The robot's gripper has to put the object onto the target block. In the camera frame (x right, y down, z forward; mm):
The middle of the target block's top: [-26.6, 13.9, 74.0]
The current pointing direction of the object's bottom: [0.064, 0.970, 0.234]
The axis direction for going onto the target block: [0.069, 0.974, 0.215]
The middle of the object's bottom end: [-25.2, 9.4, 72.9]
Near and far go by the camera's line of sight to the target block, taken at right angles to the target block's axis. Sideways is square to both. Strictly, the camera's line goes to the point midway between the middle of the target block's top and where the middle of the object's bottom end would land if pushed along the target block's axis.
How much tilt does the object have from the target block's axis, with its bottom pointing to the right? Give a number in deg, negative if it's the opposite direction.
0
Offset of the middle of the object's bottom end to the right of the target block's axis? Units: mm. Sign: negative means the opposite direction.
1.6
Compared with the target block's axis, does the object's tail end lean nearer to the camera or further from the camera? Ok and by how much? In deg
1 degree nearer
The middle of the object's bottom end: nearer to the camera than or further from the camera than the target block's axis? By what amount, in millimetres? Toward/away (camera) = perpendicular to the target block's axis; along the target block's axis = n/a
0.8 mm nearer
